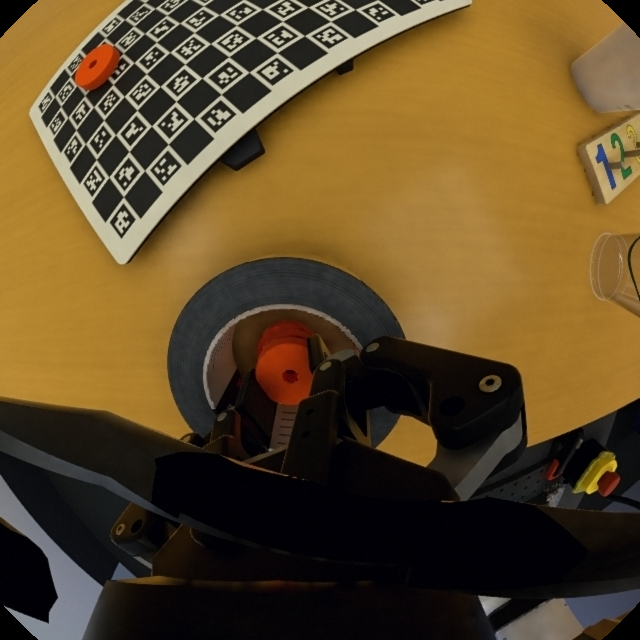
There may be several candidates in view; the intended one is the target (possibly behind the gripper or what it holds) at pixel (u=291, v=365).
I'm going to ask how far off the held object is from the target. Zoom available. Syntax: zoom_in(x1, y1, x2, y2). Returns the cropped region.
zoom_in(230, 300, 350, 420)
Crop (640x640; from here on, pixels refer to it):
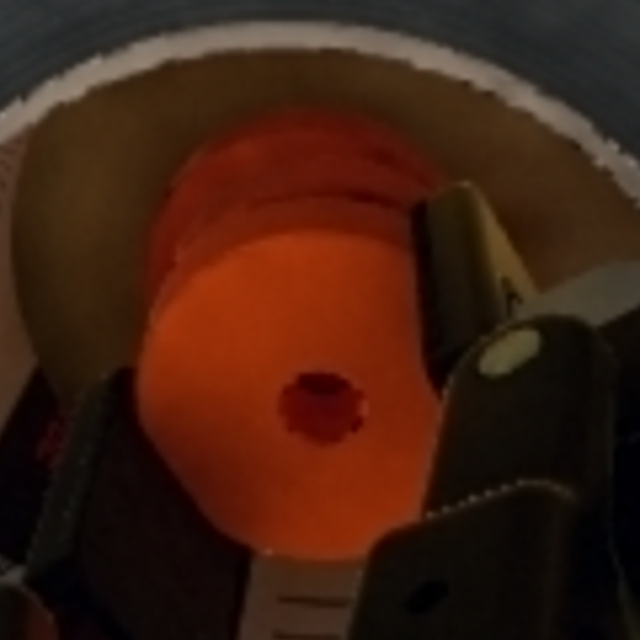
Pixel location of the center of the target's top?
[325, 350]
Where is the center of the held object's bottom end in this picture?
[323, 360]
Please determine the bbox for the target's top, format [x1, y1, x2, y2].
[153, 187, 499, 501]
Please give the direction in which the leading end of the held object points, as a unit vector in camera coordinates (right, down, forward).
[-0.08, -0.30, 0.95]
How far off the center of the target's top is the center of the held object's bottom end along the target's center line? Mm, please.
2.6 mm
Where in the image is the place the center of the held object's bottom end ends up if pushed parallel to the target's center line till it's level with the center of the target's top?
[325, 350]
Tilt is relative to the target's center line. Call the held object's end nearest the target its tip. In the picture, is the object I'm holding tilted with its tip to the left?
Yes
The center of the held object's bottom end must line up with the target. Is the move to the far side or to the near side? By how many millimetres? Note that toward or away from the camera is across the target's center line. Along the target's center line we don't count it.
0.1 mm to the far side
